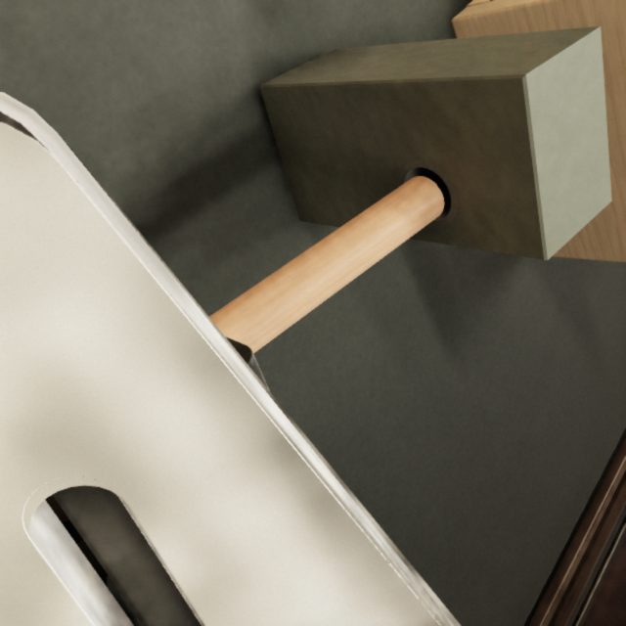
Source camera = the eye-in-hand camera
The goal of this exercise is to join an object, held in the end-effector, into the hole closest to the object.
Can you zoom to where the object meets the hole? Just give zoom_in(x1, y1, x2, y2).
zoom_in(310, 90, 520, 300)
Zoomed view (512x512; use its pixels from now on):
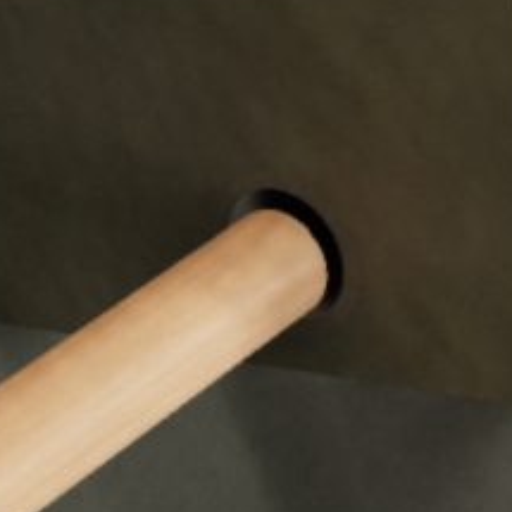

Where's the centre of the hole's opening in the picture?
(284, 254)

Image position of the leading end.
(288, 255)

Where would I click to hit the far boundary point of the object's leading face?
(258, 276)

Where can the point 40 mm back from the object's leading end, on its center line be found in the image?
(58, 419)

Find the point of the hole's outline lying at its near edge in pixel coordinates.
(326, 224)

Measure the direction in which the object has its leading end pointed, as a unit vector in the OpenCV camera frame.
[0.71, -0.53, 0.47]

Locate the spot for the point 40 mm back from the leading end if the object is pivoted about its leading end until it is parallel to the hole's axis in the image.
(68, 412)

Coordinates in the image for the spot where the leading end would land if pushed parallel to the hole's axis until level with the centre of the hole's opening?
(298, 248)

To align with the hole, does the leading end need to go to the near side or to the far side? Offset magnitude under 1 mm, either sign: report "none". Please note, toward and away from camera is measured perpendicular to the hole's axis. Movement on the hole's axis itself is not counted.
far side

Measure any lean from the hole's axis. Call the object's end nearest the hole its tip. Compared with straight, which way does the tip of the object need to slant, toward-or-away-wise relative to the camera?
Away from the camera

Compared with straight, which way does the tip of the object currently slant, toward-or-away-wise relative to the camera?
Toward the camera
